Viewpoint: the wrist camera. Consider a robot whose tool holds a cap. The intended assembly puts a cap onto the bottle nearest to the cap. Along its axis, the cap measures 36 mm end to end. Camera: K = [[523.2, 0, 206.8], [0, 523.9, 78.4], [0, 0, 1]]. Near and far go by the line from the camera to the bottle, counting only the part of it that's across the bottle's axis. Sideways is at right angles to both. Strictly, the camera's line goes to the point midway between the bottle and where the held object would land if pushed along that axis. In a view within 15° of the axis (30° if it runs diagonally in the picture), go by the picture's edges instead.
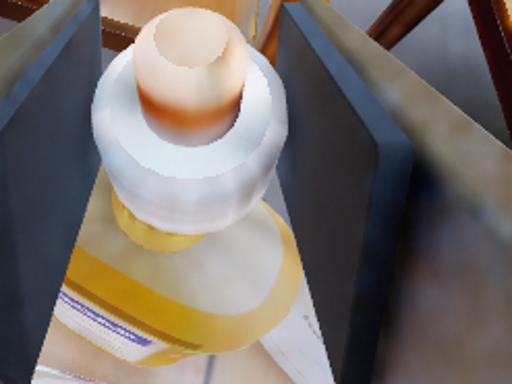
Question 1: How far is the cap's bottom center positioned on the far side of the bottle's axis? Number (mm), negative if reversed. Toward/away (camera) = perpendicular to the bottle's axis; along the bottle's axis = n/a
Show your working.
Bottom at (190, 150), bottle at (176, 175)
Gap along the axis ≈ 14.6 mm
Pushed straight on, it lands at (178, 176)
Its miss has a component of 0.4 px closer to the camera
Scale that way ≈ 4.56 px/mm
Offset = 0.4 / 4.56 = 0.1 mm
So: -0.1
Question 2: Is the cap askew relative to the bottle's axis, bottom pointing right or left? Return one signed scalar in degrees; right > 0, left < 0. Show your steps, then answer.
Bottom at (190, 150)
30 mm back along its center line: (190, 62)
If it were straight, that would be at (229, 67)
The difference has a component of 37.6 px left
At about 7.35 px/mm, that's 37.6 / 7.35 = 5.1 mm
Its top leans asin(5.1 / 30) = 10° that way, so its bottom points right
So: 10
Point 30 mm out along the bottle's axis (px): (205, 112)
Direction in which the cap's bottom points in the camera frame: [-0.03, 0.51, 0.86]
